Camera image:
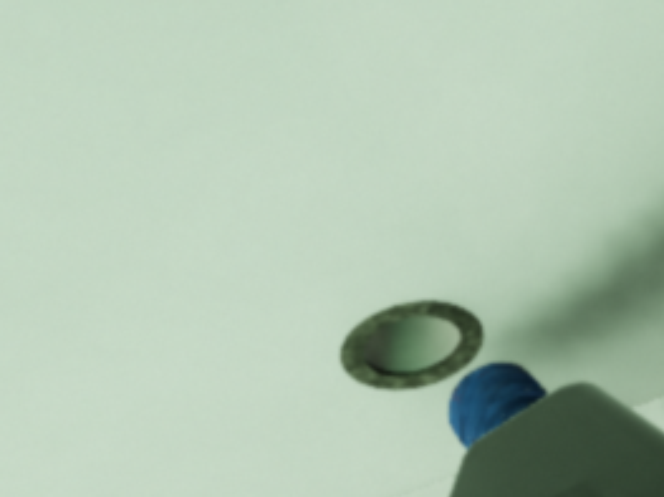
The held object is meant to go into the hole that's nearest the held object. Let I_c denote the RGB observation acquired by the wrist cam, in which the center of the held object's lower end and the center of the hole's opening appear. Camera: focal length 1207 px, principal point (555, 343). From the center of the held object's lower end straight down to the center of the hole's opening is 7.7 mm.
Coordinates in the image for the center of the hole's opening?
(413, 347)
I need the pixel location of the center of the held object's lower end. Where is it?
(492, 404)
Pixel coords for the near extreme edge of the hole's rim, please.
(404, 318)
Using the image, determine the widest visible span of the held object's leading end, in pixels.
96 px
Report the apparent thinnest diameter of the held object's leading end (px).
84 px
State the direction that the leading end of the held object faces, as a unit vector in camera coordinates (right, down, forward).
[-0.34, -0.31, 0.89]
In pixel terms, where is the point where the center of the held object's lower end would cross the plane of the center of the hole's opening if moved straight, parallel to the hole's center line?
(474, 334)
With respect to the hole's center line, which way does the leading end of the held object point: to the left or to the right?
left
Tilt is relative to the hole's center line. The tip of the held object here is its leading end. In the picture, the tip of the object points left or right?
left
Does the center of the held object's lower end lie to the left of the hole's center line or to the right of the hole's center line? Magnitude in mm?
right, 5.5 mm
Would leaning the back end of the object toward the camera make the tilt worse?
Yes
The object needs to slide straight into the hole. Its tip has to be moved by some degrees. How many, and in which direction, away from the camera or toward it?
32 degrees, toward the camera.
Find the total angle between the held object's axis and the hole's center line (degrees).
34°
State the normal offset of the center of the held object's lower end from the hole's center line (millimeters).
5.5 mm
